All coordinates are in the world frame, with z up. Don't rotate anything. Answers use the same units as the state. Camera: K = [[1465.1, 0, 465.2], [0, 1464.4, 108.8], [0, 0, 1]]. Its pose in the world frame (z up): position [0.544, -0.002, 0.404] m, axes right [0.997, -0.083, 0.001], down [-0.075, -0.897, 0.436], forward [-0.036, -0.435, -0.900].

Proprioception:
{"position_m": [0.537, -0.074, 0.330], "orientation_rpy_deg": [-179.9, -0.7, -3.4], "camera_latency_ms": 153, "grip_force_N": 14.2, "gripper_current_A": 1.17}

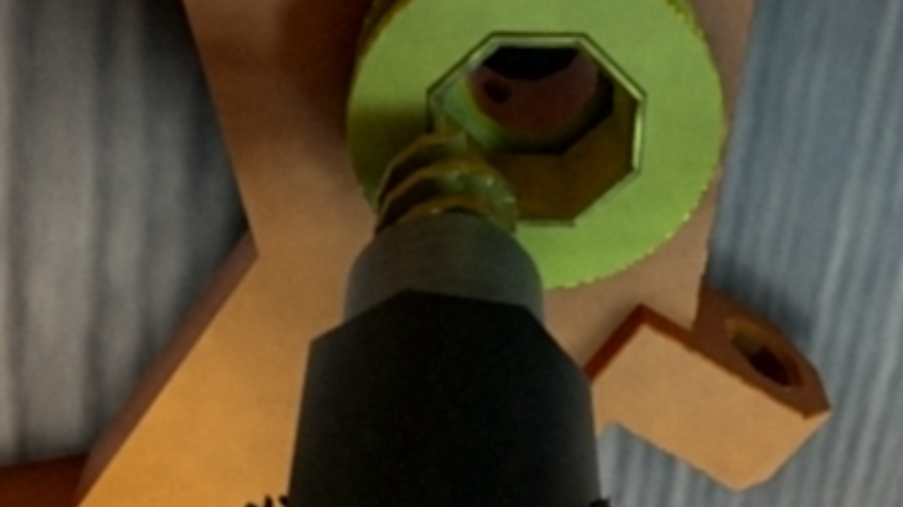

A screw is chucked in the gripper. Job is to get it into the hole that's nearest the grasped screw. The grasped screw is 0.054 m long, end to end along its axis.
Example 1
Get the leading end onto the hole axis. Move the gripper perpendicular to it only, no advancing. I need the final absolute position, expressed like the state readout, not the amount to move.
[0.545, -0.071, 0.330]

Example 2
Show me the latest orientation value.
[-179.9, -0.7, -3.4]
